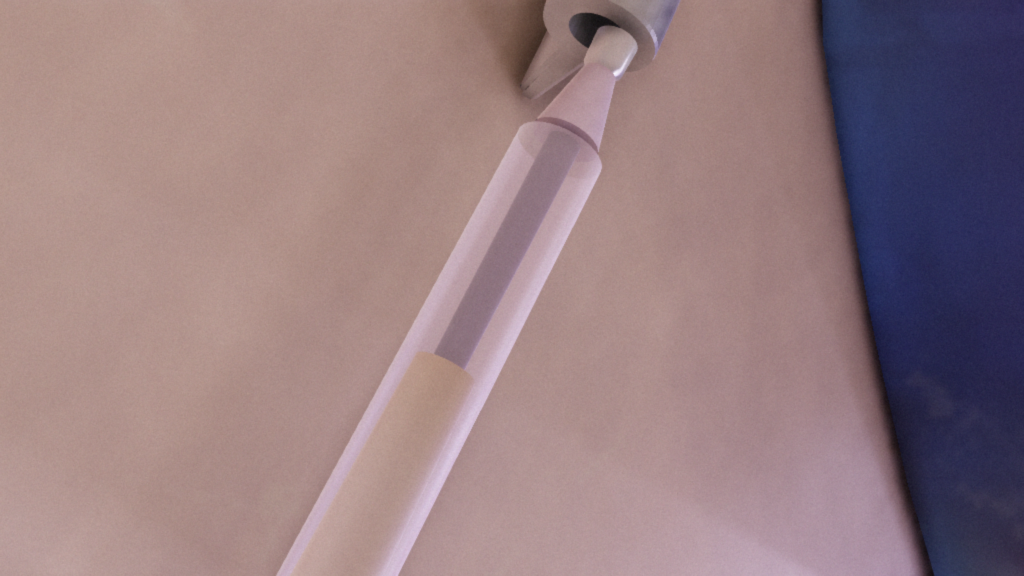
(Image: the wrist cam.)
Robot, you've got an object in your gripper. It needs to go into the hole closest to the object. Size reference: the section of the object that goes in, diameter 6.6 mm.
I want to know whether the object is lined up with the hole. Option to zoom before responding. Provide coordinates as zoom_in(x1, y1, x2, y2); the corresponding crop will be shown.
zoom_in(440, 0, 810, 370)
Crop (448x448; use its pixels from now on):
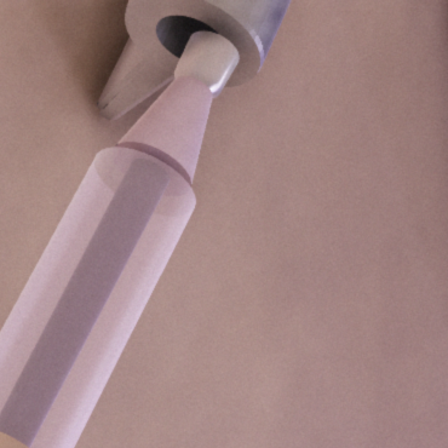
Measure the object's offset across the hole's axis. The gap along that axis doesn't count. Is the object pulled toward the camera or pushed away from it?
pulled
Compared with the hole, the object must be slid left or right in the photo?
Left
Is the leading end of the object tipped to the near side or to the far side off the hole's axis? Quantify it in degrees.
1° to the far side
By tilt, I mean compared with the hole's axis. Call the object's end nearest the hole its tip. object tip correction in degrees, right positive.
-2
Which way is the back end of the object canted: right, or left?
It's canted left.
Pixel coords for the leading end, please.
(214, 49)
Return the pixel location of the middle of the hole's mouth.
(191, 41)
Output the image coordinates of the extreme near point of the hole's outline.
(200, 21)
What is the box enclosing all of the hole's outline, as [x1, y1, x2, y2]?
[156, 15, 228, 66]
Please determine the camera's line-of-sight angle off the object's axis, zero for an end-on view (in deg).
56
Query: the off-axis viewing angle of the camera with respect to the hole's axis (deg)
57
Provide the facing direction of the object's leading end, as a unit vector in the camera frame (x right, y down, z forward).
[0.43, -0.83, 0.35]
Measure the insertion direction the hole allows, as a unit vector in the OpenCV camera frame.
[0.39, -0.86, 0.33]
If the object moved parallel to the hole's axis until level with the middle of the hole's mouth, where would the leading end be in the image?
(218, 41)
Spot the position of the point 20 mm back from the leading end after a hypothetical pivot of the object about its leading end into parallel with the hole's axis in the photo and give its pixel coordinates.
(134, 223)
